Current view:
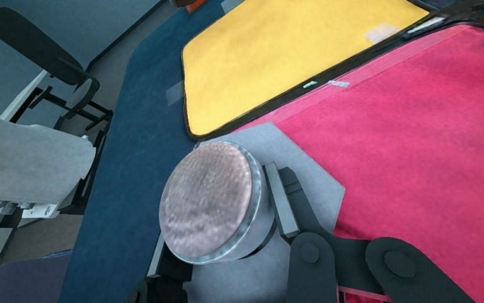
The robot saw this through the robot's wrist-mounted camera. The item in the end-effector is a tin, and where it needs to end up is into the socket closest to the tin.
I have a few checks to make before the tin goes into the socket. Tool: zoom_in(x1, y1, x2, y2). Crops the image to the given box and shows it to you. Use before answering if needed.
zoom_in(130, 123, 310, 303)
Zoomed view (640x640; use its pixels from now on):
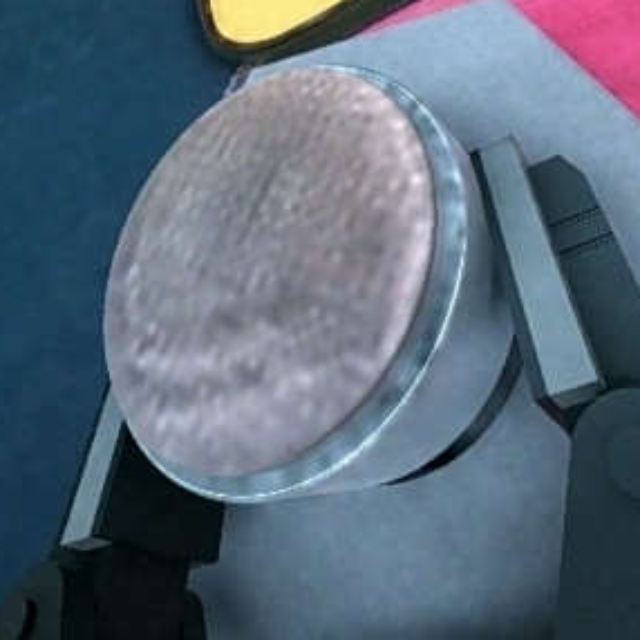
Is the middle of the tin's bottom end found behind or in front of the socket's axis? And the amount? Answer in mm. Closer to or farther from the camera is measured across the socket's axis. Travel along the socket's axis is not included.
In front, 3 mm
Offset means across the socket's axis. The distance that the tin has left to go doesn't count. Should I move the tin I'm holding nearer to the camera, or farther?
I should move it farther.
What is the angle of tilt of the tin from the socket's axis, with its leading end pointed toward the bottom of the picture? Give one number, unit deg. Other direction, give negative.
4
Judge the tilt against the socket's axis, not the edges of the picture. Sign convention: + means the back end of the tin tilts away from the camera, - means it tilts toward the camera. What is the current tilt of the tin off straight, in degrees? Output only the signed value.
+2
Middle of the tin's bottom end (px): (354, 281)
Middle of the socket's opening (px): (368, 284)
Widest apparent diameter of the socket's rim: 359 px
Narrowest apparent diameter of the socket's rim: 297 px
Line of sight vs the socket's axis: 29°
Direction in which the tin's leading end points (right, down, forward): [0.43, 0.47, 0.77]
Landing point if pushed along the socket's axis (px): (379, 288)
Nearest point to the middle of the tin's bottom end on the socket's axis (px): (342, 276)
